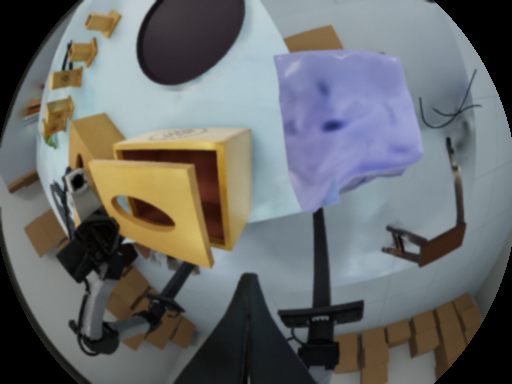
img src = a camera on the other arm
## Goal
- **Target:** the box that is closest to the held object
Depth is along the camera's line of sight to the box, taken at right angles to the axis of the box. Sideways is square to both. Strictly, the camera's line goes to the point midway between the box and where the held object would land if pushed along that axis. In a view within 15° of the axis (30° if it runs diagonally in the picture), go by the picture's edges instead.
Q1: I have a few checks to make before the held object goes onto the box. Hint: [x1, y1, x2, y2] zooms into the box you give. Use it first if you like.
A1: [70, 90, 300, 320]
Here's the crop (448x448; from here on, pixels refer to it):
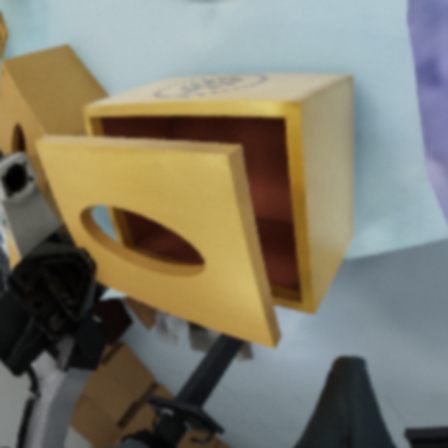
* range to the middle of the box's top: 20.8 cm
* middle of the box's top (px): (178, 205)
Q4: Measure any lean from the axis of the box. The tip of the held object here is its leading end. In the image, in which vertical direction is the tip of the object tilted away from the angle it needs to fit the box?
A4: Up
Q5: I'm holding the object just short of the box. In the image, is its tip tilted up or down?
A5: Up
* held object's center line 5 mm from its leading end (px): (137, 237)
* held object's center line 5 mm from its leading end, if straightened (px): (137, 236)
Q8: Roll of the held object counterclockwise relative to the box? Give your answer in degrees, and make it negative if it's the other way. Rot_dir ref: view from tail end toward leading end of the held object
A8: -0.4
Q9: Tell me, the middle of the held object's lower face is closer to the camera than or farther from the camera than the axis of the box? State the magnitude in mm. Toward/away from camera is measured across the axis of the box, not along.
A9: closer, 0.2 mm
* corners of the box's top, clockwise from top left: (81, 106), (300, 101), (315, 316), (124, 259)
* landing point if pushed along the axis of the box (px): (178, 204)
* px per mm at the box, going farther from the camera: 1.1
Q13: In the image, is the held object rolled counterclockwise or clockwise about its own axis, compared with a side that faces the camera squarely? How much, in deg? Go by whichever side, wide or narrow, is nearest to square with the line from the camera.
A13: clockwise, 34.9 degrees
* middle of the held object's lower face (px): (143, 231)
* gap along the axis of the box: 30.1 mm
